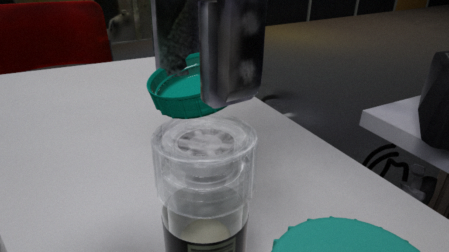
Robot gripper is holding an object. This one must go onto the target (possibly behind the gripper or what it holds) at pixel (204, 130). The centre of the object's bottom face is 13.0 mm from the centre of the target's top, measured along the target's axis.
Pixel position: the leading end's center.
[200, 95]
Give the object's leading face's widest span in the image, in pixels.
89 px
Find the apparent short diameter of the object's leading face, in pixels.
43 px
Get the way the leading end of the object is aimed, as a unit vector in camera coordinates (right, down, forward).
[0.20, 0.79, 0.58]
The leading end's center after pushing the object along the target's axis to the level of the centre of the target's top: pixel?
[200, 121]
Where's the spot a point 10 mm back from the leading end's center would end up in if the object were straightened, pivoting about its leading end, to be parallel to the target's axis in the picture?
[199, 73]
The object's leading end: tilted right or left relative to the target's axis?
right
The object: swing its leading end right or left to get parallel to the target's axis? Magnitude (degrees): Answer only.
left, 13 degrees
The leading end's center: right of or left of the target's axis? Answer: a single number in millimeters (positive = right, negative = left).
-2
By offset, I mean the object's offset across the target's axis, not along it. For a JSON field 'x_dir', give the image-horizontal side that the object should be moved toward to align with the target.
right
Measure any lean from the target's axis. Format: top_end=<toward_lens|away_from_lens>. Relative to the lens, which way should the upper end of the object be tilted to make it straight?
top_end=away_from_lens
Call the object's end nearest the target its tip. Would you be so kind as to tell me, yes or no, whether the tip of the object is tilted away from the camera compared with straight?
Yes
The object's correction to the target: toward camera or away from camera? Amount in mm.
Toward camera, 9 mm.
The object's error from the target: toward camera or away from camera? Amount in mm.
Away from camera, 9 mm.
